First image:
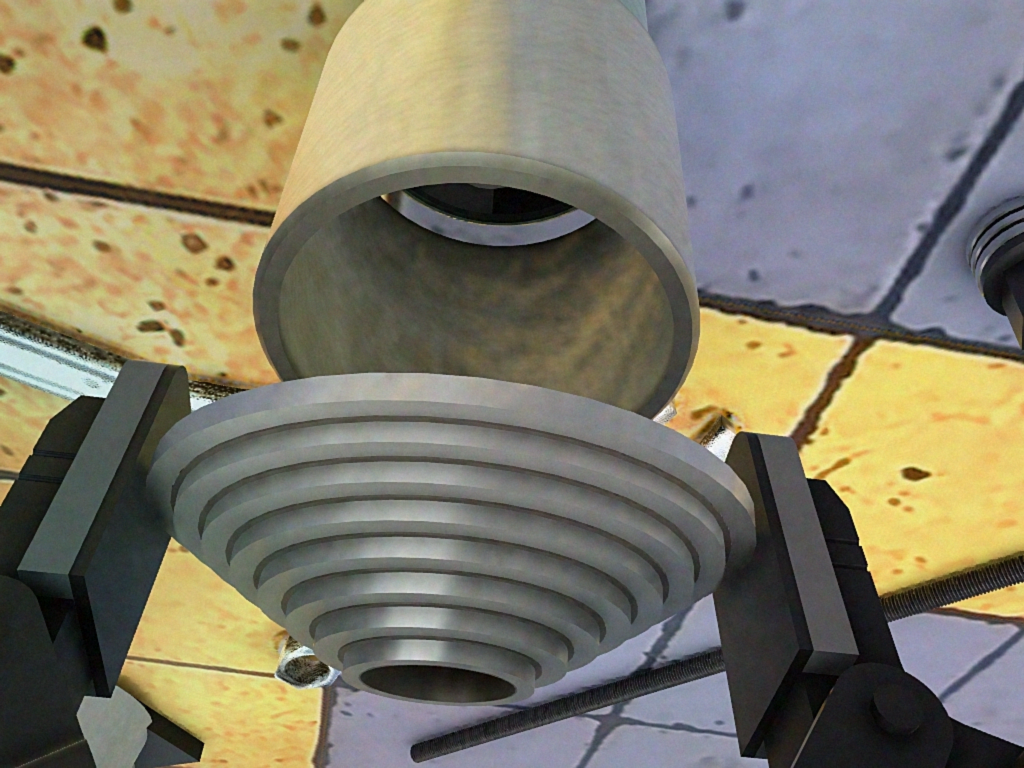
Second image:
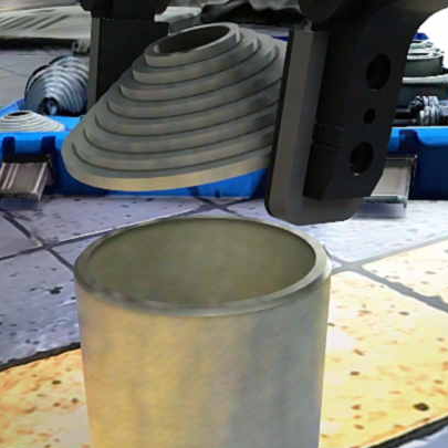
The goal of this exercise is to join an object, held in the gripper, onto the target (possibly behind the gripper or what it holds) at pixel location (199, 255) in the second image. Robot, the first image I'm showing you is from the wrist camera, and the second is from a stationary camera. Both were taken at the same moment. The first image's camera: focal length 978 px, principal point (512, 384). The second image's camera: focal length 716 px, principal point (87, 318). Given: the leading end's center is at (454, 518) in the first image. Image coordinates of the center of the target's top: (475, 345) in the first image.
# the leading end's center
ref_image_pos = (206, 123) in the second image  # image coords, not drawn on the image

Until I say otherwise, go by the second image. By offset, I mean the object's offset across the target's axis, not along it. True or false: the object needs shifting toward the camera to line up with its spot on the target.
True
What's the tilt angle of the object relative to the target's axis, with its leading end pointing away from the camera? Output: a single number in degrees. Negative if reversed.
+8
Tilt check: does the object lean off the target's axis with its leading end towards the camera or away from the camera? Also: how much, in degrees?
8° away
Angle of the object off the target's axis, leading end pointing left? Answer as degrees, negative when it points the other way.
-10
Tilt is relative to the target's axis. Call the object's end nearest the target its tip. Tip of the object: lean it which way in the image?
Left
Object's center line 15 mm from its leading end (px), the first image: (443, 634)
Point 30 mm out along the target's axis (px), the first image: (460, 503)
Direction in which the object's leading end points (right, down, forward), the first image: [0.06, -0.87, 0.50]
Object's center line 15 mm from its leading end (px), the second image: (195, 64)
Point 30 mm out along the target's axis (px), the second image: (197, 145)
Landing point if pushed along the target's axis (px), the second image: (207, 251)
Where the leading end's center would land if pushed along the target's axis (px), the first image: (473, 328)
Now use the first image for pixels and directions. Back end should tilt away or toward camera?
toward
